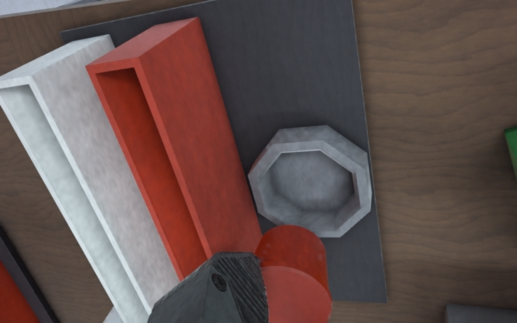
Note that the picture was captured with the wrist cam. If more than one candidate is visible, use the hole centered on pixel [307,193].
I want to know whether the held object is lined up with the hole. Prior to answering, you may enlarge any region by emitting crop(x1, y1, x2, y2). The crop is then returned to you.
crop(160, 43, 440, 323)
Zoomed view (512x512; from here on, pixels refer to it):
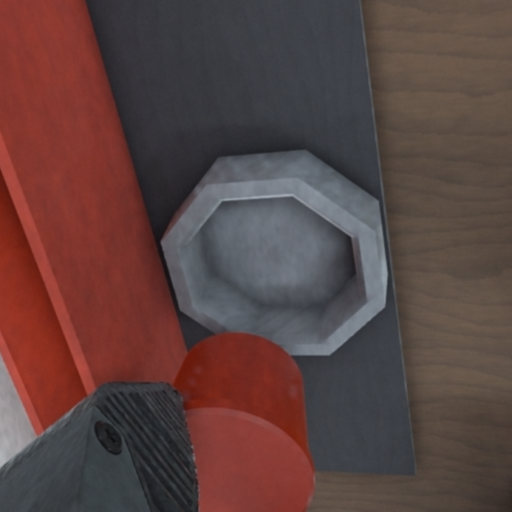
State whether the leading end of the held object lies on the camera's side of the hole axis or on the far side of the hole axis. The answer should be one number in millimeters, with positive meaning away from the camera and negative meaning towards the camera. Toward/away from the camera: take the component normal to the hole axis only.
28
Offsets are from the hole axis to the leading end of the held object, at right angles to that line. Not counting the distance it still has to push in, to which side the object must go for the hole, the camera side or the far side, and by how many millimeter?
To the camera side, 28 mm.
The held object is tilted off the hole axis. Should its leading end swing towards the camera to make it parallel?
Yes
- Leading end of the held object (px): (241, 382)
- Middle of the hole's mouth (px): (270, 274)
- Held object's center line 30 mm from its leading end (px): (225, 467)
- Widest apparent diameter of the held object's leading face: 125 px
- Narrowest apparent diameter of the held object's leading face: 96 px
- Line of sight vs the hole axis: 38 degrees
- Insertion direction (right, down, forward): [0.26, -0.53, 0.81]
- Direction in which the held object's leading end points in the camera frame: [0.19, -0.46, 0.87]
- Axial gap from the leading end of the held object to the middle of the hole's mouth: 11 mm
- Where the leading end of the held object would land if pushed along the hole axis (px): (249, 353)
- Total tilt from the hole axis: 7 degrees
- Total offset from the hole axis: 28 mm
